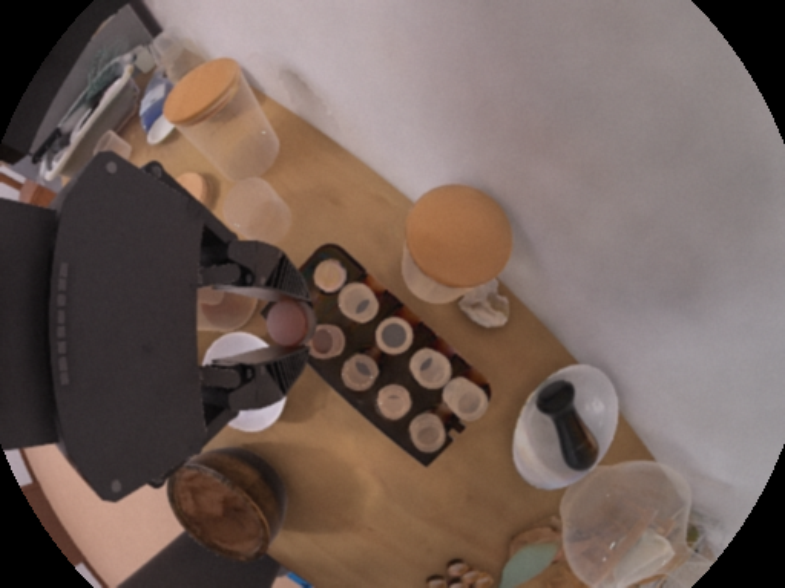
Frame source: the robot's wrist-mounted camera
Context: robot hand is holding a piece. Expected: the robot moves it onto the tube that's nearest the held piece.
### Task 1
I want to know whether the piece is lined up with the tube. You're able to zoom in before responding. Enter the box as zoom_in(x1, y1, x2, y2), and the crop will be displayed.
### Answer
zoom_in(230, 260, 390, 420)
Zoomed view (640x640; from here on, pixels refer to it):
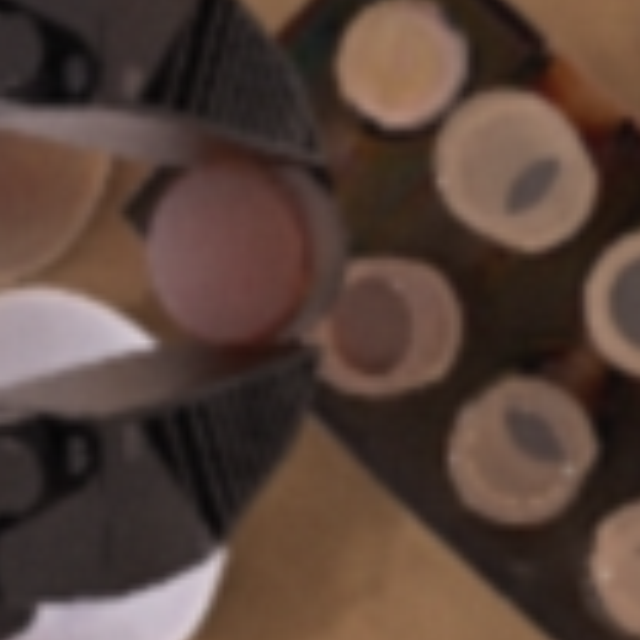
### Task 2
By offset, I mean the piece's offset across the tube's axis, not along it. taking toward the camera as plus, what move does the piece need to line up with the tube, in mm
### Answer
+7 mm
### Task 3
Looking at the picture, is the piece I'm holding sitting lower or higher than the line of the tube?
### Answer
higher
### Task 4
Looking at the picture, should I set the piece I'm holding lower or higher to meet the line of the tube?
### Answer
lower
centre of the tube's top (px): (361, 327)
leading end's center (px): (264, 251)
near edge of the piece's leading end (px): (350, 253)
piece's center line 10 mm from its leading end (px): (239, 253)
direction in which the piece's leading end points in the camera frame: [0.08, 0.06, 0.99]
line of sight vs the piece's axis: 24°
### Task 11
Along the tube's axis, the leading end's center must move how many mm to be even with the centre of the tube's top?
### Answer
Unclear from nearly end-on: roughly 26 to 50 mm. A look from the side would settle it.
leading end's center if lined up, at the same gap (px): (303, 332)
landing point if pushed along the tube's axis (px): (327, 259)
